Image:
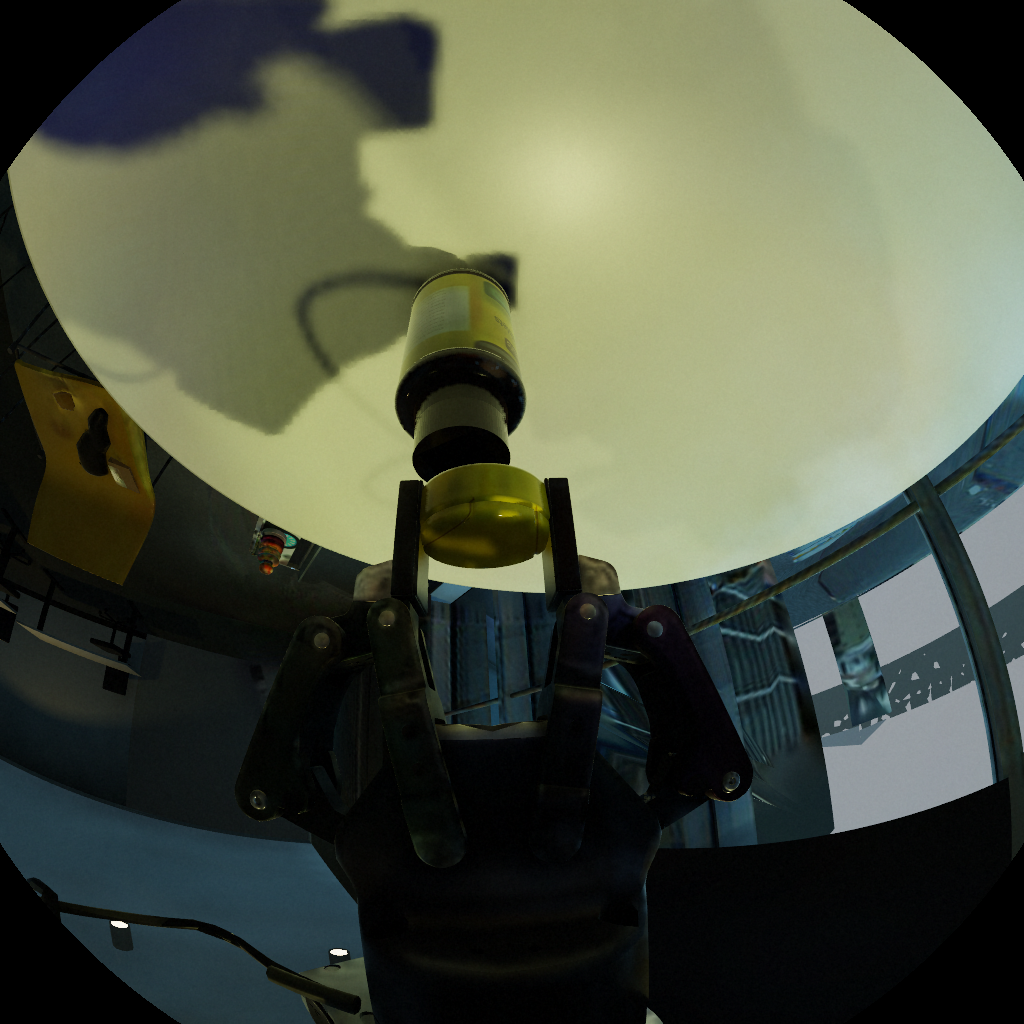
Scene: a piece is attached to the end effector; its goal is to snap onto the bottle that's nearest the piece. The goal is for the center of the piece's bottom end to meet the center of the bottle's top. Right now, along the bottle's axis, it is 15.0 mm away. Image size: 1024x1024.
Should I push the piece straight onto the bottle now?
No. Tilt the piece's back end 5° towards the camera, pivoting on its leading end. Shift the piece 6.9 mm left and 1.6 mm towards the camera. Then push it straight on.

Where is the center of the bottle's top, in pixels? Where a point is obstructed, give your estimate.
(461, 461)

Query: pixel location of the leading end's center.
(483, 500)

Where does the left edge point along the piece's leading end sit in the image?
(420, 501)

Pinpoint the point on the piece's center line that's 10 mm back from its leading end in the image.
(484, 528)

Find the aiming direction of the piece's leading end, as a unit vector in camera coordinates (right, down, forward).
[-0.07, -0.88, 0.48]

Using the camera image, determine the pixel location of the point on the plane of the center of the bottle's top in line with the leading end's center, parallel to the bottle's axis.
(482, 464)
